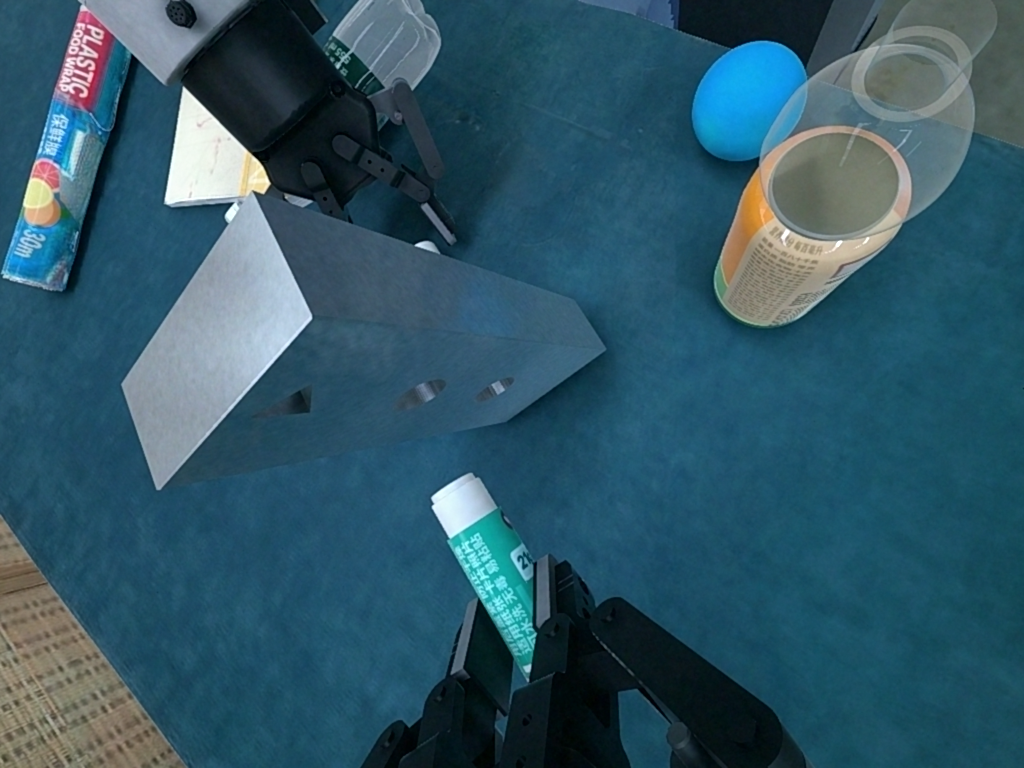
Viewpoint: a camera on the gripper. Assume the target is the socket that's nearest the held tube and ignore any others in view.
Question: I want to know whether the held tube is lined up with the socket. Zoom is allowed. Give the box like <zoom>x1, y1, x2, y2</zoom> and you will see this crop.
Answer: <zoom>210, 260, 640, 690</zoom>
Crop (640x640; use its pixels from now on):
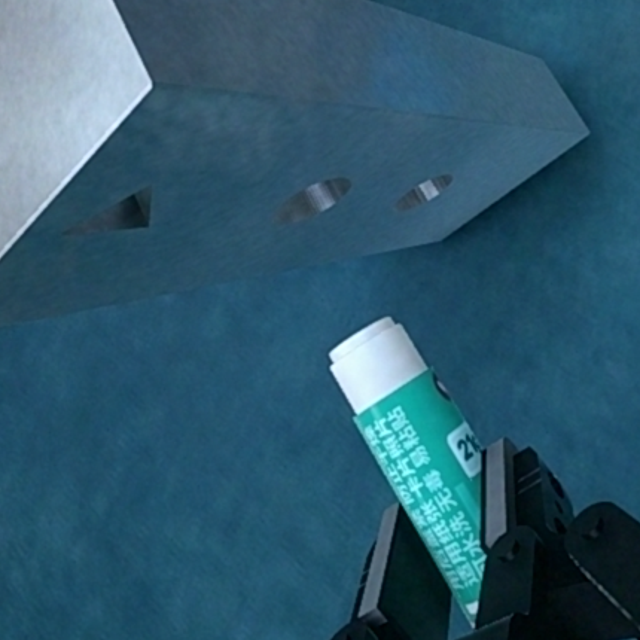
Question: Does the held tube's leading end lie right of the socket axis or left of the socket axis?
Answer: left
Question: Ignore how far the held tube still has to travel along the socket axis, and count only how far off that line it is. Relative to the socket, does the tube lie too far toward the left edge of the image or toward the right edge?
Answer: It lies too far toward the left edge.
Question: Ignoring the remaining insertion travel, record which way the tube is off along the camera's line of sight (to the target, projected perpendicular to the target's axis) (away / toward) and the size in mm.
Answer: Toward, 3 mm
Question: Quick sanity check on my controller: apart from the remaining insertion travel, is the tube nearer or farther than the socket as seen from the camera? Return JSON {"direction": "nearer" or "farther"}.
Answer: {"direction": "nearer"}
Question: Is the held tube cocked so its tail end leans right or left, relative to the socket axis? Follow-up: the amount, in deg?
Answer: 3° right
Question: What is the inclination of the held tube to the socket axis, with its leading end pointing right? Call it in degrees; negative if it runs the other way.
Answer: -3
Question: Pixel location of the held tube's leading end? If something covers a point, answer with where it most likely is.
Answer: (360, 335)
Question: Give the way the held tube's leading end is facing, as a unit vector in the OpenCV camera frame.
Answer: [-0.54, -0.82, 0.21]
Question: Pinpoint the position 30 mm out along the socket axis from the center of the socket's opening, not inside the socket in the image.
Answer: (360, 293)
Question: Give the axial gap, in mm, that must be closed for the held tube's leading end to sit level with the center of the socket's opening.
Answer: 41 mm
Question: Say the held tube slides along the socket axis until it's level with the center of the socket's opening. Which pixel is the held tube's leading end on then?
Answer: (293, 206)
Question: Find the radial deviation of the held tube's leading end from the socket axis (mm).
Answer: 6
